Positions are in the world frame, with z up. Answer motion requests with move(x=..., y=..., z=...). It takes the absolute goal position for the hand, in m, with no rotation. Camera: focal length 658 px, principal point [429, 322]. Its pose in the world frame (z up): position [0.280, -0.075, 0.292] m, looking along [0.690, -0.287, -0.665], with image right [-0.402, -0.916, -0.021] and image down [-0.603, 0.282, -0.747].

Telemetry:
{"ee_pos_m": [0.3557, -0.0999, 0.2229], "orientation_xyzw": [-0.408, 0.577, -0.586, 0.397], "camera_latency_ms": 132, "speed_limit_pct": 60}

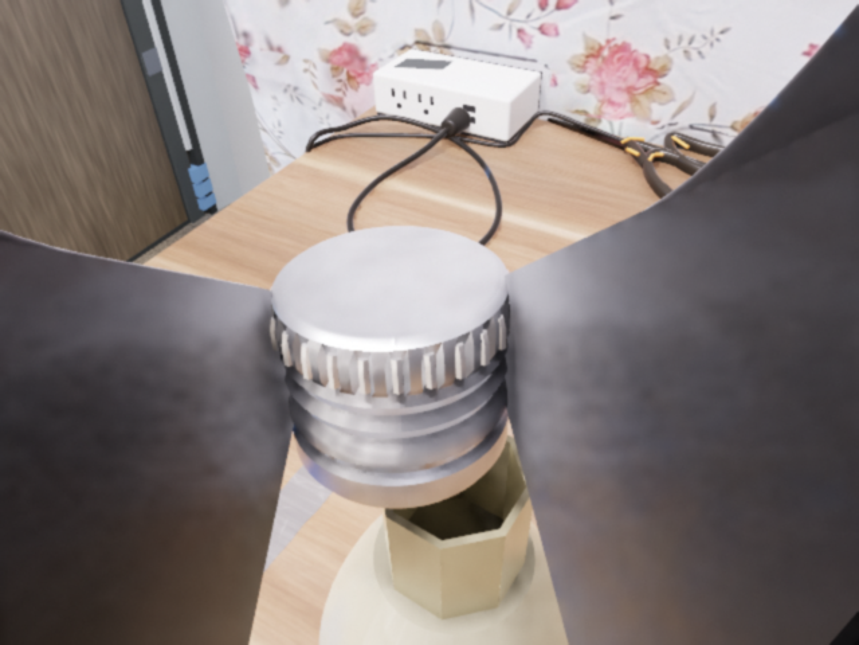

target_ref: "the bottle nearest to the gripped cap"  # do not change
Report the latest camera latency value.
132 ms

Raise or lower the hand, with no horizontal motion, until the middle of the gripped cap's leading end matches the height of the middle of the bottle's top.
move(x=0.3557, y=-0.0999, z=0.2089)
